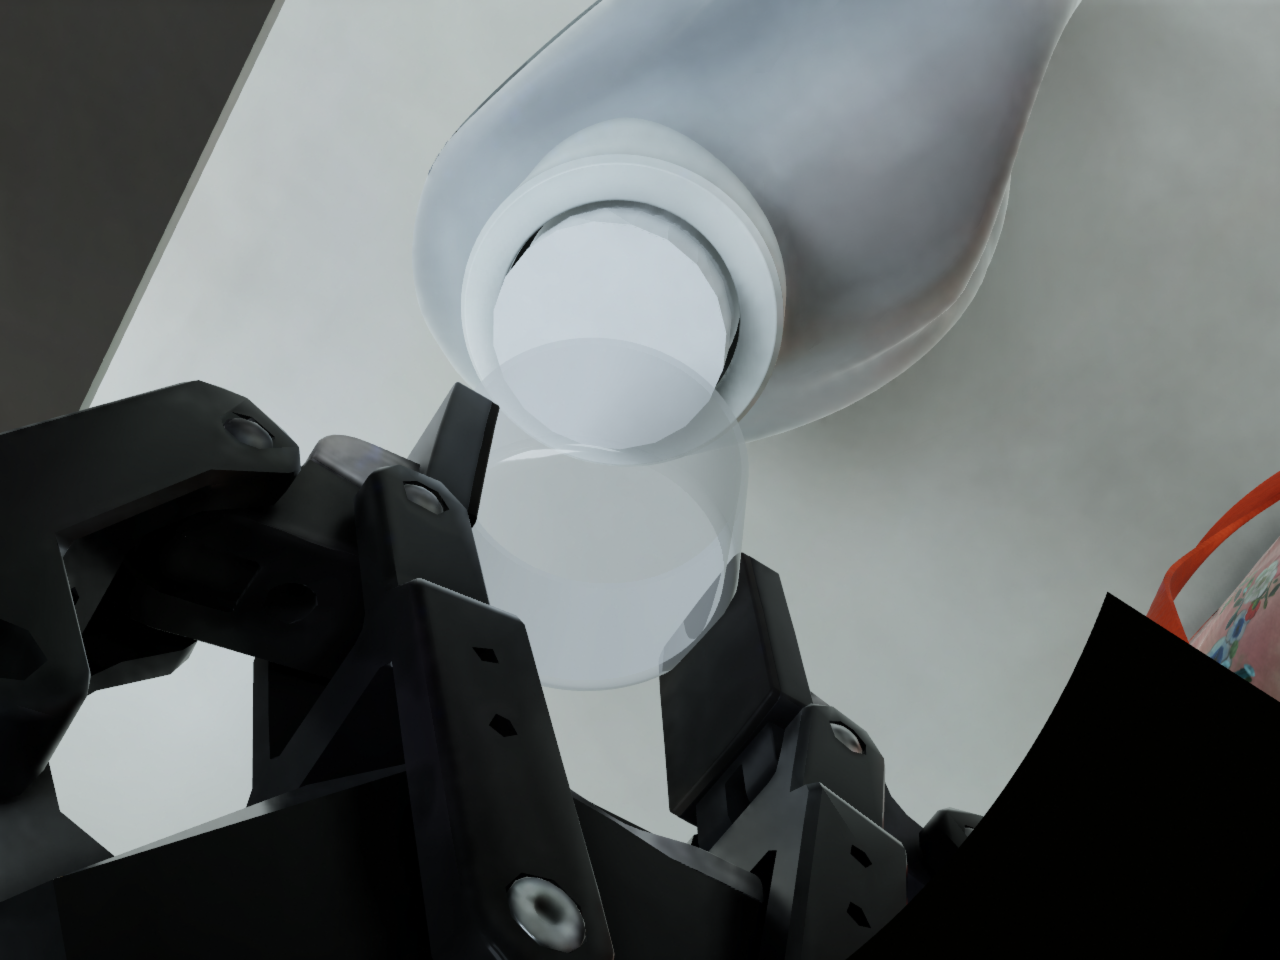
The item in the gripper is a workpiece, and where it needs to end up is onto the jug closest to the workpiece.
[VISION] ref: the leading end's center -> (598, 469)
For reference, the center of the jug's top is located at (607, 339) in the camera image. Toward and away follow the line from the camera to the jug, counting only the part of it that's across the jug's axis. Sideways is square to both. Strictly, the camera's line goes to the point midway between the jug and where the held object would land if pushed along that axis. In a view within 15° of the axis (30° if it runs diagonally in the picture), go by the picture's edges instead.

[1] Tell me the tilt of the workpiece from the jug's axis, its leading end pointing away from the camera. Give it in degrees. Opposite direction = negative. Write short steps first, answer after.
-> Leading end at (598, 469)
20 mm back along its center line: (582, 547)
If it were straight, that would be at (571, 526)
The difference has a component of 15.7 px away from the camera
At about 6.32 px/mm, that's 15.7 / 6.32 = 2.5 mm
Its tail end leans asin(2.5 / 20) = 7° that way, so its leading end points towards the camera
Answer: -7
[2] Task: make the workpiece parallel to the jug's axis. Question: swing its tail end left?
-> Yes
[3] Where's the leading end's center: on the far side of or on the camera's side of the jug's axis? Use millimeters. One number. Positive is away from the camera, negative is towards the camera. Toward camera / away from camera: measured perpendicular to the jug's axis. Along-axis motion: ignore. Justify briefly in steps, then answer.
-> Leading end at (598, 469), jug at (607, 339)
Gap along the axis ≈ 27.8 mm
Pushed straight on, it lands at (628, 406)
Its miss has a component of 49.2 px away from the camera
Scale that way ≈ 5.48 px/mm
Offset = 49.2 / 5.48 = 9.0 mm
Answer: 9.0
